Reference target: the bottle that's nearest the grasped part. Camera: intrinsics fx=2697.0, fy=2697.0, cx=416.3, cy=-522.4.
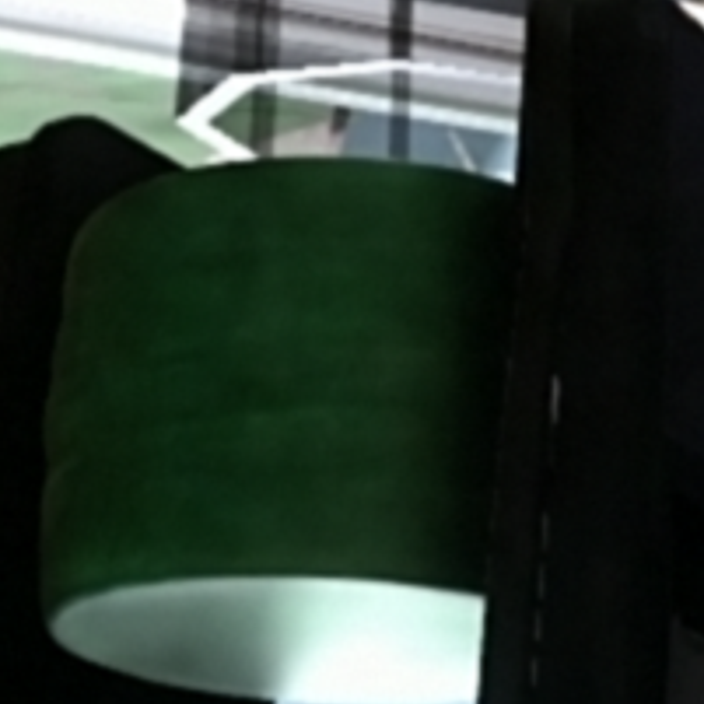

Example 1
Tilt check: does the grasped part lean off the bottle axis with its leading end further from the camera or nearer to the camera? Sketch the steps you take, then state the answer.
Leading end at [347, 249]
10 mm back along its center line: [336, 468]
If it were straight, that would be at [336, 474]
The difference has a component of 4.3 px nearer to the camera
At about 3.96 px/mm, that's 4.3 / 3.96 = 1.1 mm
Its back end leans asin(1.1 / 10) = 6° that way, so its leading end points further from the camera
Answer: further
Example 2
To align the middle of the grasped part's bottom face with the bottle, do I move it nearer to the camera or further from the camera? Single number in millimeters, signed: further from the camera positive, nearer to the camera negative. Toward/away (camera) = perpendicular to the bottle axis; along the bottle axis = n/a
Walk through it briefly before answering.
Leading end at [347, 249], bottle at [397, 129]
Gap along the axis ≈ 5.6 mm
Pushed straight on, it lands at [353, 130]
Its miss has a component of 2.6 px further from the camera
Scale that way ≈ 6.02 px/mm
Offset = 2.6 / 6.02 = 0.4 mm
Answer: -0.4
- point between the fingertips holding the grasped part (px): [380, 127]
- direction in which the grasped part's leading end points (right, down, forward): [0.03, -0.81, 0.59]
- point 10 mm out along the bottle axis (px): [388, 345]
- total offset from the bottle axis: 2.1 mm
